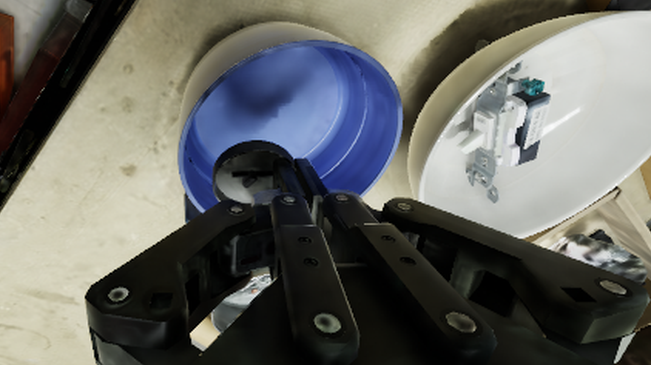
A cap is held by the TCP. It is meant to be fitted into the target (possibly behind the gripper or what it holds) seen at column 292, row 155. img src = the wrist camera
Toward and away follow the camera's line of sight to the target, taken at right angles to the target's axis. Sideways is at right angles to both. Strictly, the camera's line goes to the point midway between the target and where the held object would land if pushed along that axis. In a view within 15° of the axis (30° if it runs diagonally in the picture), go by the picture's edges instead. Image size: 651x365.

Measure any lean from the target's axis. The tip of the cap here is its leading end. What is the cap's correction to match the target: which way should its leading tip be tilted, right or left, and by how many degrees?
Left, 9 degrees
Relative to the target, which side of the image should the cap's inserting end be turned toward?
Left
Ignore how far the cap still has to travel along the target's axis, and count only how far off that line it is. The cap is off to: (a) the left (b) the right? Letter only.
a
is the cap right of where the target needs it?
no
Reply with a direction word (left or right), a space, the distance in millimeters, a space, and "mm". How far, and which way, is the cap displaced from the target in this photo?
left 20 mm
